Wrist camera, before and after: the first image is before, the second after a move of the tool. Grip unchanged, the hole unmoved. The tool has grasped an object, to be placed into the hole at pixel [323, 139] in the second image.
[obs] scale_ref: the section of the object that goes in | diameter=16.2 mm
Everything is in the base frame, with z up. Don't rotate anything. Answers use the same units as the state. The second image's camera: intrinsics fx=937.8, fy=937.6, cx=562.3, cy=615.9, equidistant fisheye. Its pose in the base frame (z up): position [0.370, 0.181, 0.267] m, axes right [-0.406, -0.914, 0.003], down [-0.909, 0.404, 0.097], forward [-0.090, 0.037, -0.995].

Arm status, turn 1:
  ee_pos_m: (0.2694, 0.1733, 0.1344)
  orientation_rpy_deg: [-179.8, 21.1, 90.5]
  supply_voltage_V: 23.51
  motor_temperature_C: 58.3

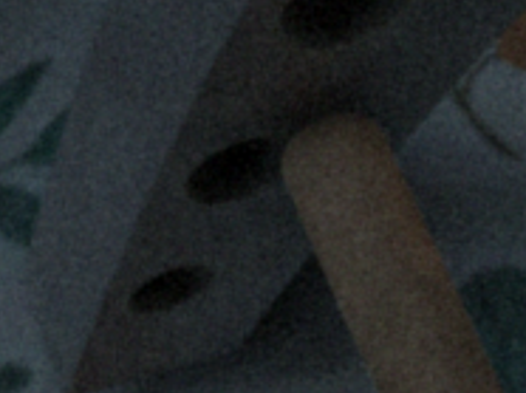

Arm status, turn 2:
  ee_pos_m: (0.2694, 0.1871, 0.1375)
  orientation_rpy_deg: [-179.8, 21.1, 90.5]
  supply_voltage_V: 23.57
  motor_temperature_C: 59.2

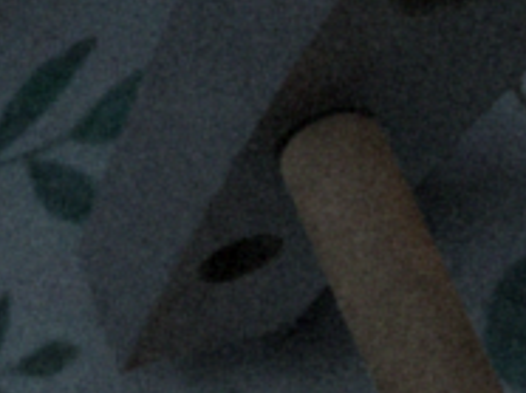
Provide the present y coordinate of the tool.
0.1871
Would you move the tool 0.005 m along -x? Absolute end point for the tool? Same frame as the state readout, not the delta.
(0.2644, 0.1871, 0.1375)
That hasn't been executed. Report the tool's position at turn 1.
(0.2694, 0.1733, 0.1344)
